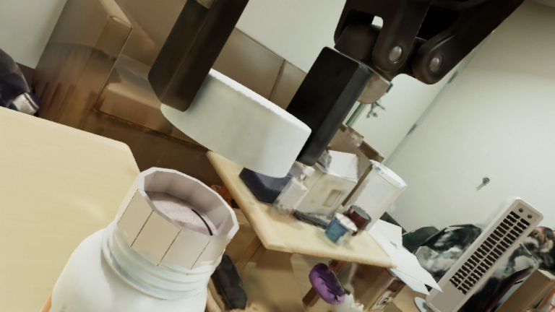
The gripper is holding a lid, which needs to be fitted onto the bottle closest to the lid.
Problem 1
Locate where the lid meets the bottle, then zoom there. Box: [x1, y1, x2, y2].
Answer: [120, 10, 370, 260]
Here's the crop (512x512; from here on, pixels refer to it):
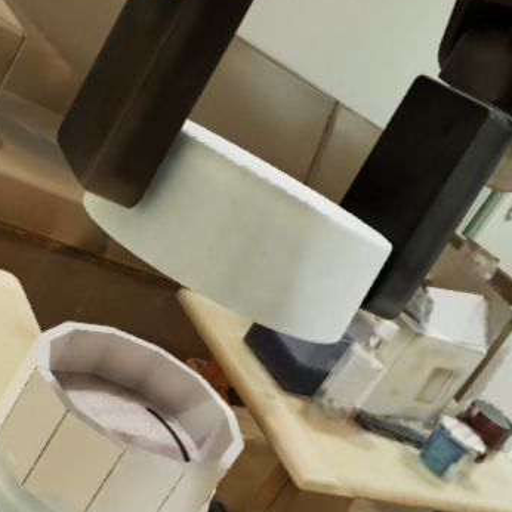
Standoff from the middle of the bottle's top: 25.4 mm
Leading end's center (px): (216, 267)
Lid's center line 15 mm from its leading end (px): (263, 182)
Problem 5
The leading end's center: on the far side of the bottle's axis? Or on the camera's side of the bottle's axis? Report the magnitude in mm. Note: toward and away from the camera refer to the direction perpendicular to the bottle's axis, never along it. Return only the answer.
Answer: Camera's side, 2.3 mm
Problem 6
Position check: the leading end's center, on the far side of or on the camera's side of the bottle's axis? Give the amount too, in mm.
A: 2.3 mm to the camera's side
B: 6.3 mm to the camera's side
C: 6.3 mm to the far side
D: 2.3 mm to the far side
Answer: A
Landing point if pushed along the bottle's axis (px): (135, 394)
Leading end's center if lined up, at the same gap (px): (224, 267)
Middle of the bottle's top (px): (144, 392)
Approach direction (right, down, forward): [-0.55, 0.80, 0.24]
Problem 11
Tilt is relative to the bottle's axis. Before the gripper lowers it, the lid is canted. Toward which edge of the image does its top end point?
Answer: Left
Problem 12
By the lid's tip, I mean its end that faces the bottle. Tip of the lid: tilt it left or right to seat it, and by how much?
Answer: Left by 3°
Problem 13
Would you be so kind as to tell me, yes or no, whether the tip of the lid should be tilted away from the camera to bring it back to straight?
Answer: Yes
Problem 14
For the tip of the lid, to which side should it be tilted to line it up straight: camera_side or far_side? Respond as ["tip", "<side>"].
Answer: ["tip", "far_side"]
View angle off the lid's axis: 79°
